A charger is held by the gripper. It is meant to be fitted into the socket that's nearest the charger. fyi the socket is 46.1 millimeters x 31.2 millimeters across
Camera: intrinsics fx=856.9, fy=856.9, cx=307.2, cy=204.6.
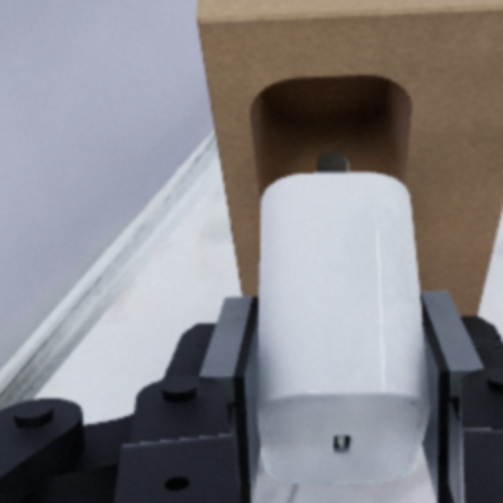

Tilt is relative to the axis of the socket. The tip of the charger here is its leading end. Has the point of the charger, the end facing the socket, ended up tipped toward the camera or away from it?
Toward the camera
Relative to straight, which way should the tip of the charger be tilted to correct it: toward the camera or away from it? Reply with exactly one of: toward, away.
away
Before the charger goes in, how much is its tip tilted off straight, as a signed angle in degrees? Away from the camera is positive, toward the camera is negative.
-3.3°
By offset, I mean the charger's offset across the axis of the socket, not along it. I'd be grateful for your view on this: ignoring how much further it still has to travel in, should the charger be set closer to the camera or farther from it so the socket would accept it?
closer
